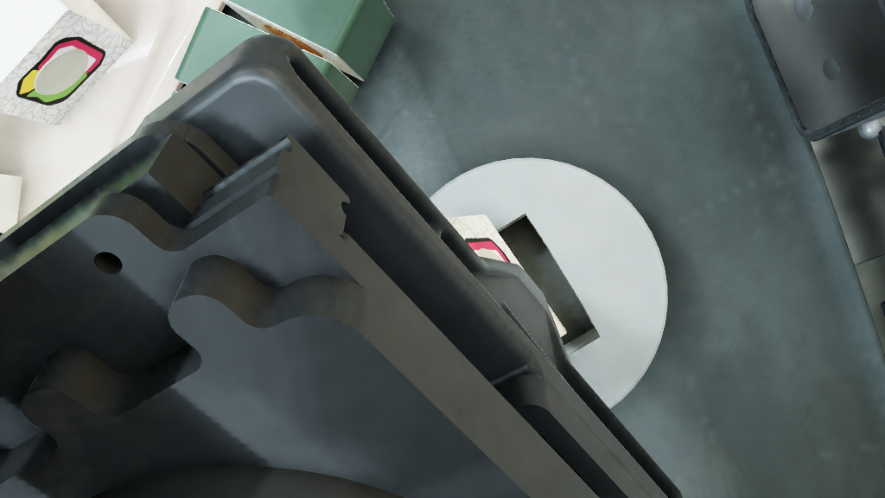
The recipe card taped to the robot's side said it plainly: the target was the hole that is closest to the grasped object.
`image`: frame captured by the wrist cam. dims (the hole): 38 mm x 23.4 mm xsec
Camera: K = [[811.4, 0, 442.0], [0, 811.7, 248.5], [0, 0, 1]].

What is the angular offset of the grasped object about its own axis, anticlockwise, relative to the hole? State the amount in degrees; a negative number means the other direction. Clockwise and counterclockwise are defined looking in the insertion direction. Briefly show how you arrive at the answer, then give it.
Across its leading end, its midline runs from (454, 237) to (534, 354)
Matched to the hole, that would run from (459, 234) to (529, 357)
So it's rolled about 5° anticlockwise
Answer: 5

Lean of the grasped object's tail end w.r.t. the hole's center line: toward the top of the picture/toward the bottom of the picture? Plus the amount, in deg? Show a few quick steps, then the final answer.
Leading end at (494, 295)
10 mm back along its center line: (480, 300)
If it were straight, that would be at (492, 298)
The difference has a component of 2.4 px toward the bottom of the picture
At about 4.07 px/mm, that's 2.4 / 4.07 = 0.6 mm
Its tail end leans asin(0.6 / 10) = 3° that way, so its leading end points toward the top of the picture
Answer: Down, 3°

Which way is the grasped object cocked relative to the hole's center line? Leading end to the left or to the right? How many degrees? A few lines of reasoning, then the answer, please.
Leading end at (494, 295)
10 mm back along its center line: (480, 300)
If it were straight, that would be at (492, 298)
The difference has a component of 11.3 px to the left
At about 4.07 px/mm, that's 11.3 / 4.07 = 2.8 mm
Its tail end leans asin(2.8 / 10) = 16° that way, so its leading end points to the right
Answer: Right, 16°

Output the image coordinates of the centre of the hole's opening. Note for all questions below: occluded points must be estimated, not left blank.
(525, 296)

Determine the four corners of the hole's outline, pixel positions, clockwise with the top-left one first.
(451, 258), (526, 212), (601, 336), (525, 380)

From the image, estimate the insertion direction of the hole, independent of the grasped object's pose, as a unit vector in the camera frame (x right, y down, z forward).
[0.11, -0.01, 0.99]

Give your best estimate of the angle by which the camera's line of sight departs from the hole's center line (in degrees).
4°

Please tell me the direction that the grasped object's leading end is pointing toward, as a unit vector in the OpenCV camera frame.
[0.38, -0.07, 0.92]

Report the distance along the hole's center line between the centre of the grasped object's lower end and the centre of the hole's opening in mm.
Can't tell exactly from nearly end-on: probably 0 to 20 mm. A look from the side would settle it.

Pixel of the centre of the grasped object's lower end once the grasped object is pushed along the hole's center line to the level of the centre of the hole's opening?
(495, 293)

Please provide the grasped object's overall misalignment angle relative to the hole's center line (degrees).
16°
